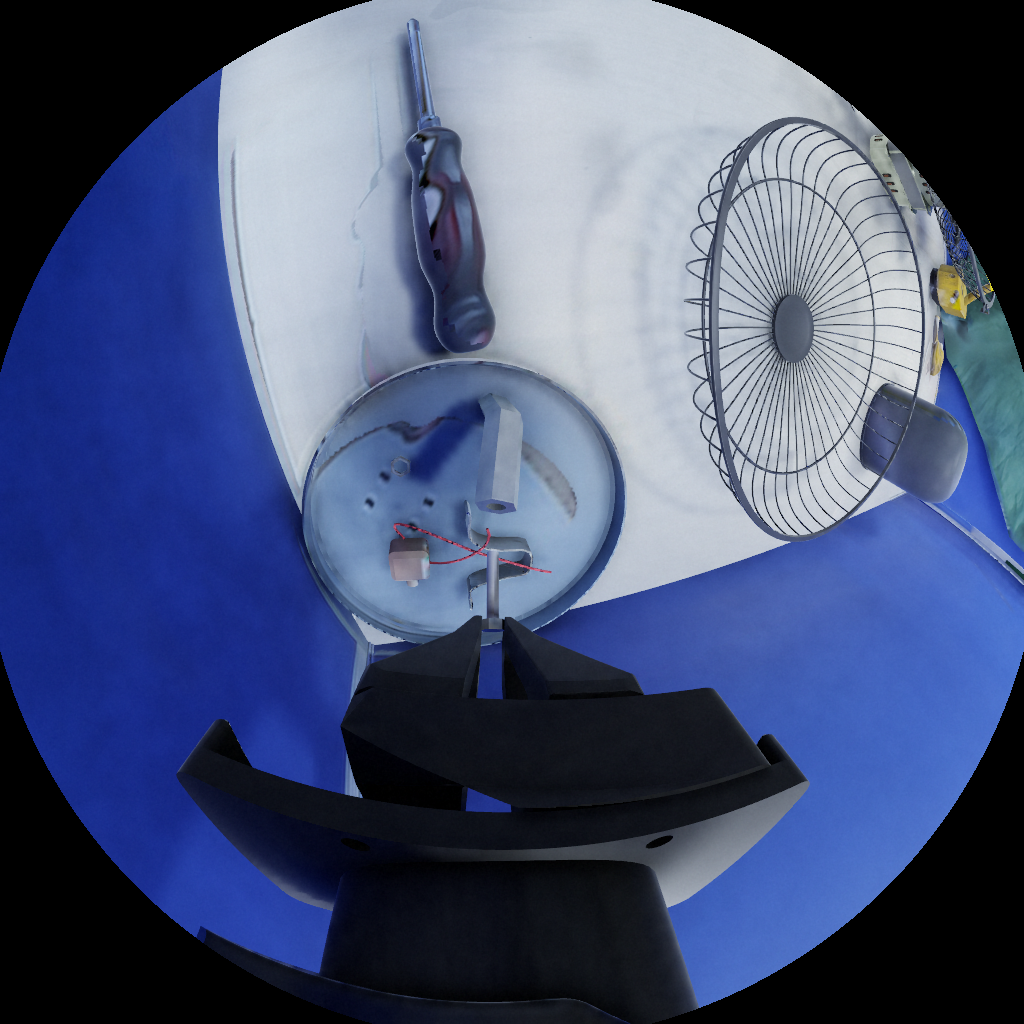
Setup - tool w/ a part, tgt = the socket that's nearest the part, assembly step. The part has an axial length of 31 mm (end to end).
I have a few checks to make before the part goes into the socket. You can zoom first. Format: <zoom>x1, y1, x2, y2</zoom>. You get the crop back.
<zoom>400, 470, 580, 650</zoom>
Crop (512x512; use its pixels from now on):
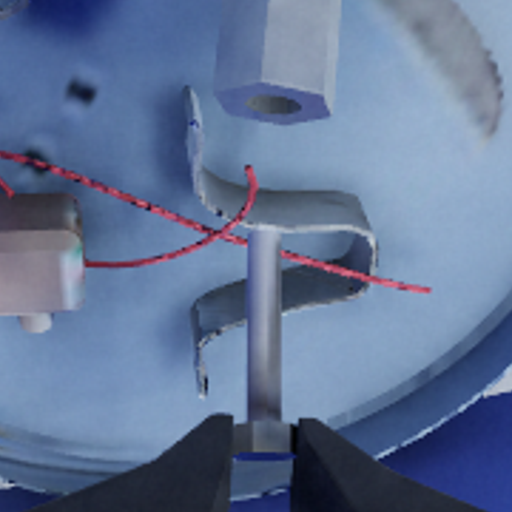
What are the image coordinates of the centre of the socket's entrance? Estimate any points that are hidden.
(273, 105)
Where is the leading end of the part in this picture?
(264, 235)
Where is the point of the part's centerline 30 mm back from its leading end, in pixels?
(264, 449)
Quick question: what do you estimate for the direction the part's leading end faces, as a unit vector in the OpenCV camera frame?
[-0.02, -0.90, 0.44]
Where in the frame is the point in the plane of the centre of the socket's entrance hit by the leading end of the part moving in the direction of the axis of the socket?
(275, 105)
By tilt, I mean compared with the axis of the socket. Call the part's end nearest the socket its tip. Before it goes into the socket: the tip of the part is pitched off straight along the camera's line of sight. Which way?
Away from the lens
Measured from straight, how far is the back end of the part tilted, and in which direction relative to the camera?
7°, toward the camera
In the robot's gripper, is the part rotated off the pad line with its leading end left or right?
Left
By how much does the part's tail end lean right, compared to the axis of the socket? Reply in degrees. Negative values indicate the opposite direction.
5
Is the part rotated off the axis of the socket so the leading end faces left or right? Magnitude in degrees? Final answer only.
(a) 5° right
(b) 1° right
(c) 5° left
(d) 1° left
c
